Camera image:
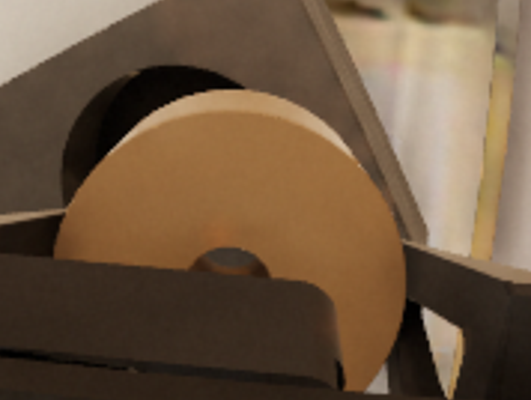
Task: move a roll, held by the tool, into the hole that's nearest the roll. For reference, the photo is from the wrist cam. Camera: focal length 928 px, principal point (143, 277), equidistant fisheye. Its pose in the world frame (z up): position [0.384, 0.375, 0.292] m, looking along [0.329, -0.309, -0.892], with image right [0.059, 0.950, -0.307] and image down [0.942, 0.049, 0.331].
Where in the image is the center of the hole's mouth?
(177, 190)

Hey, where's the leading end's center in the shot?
(232, 232)

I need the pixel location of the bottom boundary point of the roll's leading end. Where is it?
(227, 365)

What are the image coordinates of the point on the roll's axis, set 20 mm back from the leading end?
(230, 253)

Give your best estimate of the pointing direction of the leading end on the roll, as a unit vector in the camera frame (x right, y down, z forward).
[0.11, -0.28, 0.95]

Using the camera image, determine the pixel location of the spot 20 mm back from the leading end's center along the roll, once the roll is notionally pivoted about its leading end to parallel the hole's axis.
(212, 258)

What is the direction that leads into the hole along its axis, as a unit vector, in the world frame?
[0.00, 0.00, -1.00]

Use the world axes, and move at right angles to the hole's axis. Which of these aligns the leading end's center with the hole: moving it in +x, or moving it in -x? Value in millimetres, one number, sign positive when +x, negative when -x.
-2.2

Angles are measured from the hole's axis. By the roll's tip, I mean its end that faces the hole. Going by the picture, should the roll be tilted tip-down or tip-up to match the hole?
tip-up

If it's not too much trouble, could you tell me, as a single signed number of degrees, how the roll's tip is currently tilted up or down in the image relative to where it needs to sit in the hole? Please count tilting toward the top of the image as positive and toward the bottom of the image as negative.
-4°

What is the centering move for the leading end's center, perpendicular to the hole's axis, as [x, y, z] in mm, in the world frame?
[-2.2, -22.2, 0.0]

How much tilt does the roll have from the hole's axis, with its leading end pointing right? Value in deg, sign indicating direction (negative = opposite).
-12

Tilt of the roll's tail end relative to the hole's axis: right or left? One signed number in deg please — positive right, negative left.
12

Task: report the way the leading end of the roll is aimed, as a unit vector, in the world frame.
[0.06, -0.21, -0.98]
